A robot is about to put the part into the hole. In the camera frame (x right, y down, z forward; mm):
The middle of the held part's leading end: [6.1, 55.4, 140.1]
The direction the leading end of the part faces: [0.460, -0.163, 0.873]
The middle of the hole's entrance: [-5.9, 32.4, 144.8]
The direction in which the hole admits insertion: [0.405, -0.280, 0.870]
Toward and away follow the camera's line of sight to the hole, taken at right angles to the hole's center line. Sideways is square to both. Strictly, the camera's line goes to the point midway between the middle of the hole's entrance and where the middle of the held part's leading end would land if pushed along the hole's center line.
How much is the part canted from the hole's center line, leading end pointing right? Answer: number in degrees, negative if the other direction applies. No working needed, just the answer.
6

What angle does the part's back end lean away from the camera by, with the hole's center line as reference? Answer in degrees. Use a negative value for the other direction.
-4

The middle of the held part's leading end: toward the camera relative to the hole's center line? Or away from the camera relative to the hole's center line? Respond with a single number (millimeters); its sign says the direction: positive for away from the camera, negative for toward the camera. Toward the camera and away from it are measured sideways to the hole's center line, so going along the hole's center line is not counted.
9.9

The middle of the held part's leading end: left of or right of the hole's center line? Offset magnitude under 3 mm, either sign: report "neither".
Right
